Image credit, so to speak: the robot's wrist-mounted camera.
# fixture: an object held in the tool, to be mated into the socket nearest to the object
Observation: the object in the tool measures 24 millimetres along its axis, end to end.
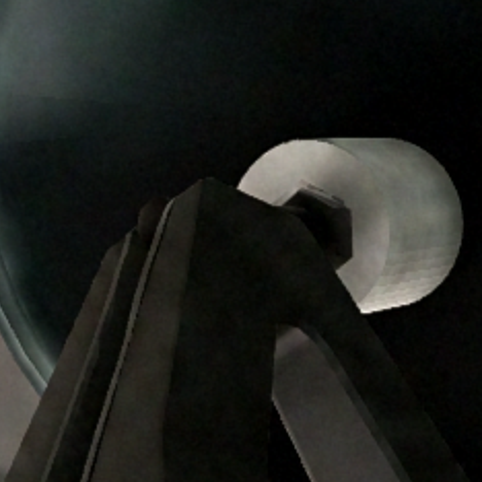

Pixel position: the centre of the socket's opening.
(306, 230)
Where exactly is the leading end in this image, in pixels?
(323, 236)
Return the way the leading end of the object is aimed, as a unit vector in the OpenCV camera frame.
[0.72, 0.04, 0.70]
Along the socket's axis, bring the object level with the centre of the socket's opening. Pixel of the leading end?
(331, 235)
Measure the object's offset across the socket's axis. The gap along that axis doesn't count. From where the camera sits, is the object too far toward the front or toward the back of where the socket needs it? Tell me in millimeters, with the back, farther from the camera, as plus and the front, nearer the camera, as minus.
-3 mm
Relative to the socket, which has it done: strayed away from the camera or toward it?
toward
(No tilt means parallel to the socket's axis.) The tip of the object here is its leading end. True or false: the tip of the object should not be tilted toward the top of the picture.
False
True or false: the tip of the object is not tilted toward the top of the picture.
True
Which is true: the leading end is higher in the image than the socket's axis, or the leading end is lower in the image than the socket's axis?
lower
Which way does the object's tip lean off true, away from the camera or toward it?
Toward
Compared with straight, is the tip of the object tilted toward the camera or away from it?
The tip is tilted 10° toward the camera.
